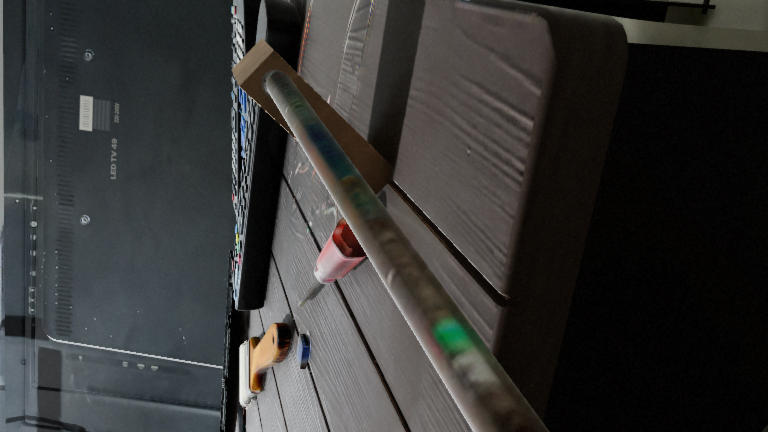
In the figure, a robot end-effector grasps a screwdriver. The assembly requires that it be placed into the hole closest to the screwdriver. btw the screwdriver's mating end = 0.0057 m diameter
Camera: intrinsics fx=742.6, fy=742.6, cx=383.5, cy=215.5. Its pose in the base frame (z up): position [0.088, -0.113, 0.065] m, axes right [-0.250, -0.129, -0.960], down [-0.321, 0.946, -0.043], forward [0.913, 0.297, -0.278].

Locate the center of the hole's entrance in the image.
(275, 83)
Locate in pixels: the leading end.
(271, 73)
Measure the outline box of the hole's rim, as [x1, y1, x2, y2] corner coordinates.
[263, 71, 287, 95]
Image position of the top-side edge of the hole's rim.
(274, 71)
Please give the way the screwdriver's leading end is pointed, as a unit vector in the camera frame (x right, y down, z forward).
[-0.30, -0.42, 0.86]
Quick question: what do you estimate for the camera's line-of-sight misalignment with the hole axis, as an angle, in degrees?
11 degrees
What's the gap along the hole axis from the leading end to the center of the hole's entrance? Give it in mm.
Hard to tell from nearly end-on: roughly 18 to 40 mm. A look from the side would help.
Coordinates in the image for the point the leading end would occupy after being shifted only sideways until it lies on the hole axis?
(292, 107)
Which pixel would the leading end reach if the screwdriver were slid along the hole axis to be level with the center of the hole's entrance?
(257, 55)
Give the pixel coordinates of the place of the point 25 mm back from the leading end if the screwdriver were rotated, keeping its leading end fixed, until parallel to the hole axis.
(285, 91)
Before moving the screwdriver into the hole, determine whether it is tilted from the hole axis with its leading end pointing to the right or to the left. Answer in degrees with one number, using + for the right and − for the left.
-3
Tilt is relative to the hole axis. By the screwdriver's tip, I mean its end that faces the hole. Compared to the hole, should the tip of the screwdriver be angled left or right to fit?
Right.
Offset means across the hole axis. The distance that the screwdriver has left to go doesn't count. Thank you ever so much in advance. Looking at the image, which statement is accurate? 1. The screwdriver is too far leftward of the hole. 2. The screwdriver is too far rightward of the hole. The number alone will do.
1
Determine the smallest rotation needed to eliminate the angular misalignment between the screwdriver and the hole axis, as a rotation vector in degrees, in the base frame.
[0, 4, 6]
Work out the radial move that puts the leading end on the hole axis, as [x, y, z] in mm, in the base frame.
[0.0, 7.4, -5.6]
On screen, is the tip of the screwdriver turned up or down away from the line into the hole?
up
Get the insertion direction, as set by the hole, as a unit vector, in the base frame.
[1.00, 0.00, 0.00]
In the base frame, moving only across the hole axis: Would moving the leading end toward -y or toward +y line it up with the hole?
+y
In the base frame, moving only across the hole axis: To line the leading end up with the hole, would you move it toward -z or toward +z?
-z
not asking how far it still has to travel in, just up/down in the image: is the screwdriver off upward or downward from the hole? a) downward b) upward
b
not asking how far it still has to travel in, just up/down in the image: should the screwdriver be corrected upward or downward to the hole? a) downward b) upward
a
